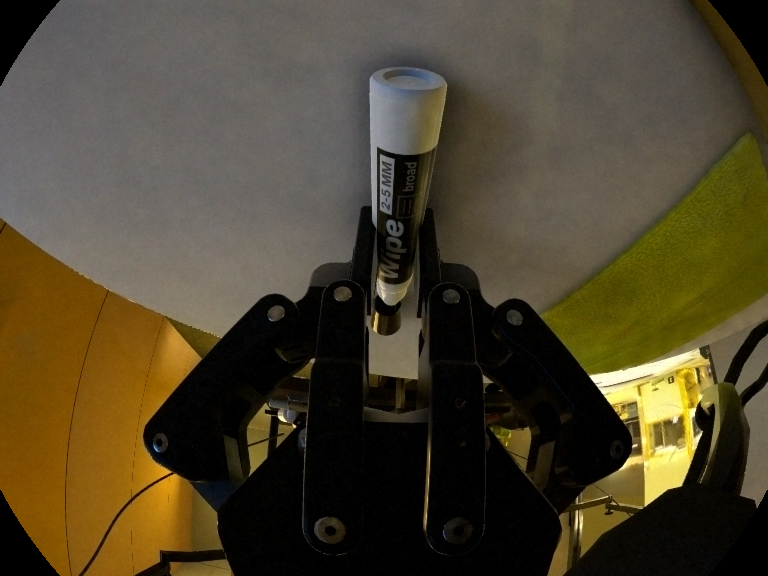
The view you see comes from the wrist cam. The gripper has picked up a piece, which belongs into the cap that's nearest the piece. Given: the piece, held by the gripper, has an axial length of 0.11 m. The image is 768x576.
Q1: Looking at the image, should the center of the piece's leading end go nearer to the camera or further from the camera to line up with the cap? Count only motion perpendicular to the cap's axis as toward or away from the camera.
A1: further

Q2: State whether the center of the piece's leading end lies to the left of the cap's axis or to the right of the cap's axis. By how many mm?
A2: right, 1.6 mm

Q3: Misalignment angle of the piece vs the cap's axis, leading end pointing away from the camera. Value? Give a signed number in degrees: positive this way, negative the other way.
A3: 1

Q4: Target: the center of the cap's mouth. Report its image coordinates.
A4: (387, 303)

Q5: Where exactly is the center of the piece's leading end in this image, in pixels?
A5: (390, 298)

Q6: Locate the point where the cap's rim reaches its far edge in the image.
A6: (388, 292)

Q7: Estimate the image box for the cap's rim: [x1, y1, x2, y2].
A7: [373, 292, 400, 315]

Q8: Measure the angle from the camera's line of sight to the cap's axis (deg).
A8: 28°

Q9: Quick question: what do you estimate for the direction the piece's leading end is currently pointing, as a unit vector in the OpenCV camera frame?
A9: [-0.02, 0.50, 0.87]

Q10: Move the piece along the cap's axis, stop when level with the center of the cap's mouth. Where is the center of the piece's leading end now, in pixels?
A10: (390, 307)

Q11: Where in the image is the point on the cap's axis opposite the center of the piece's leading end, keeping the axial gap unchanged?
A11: (388, 295)
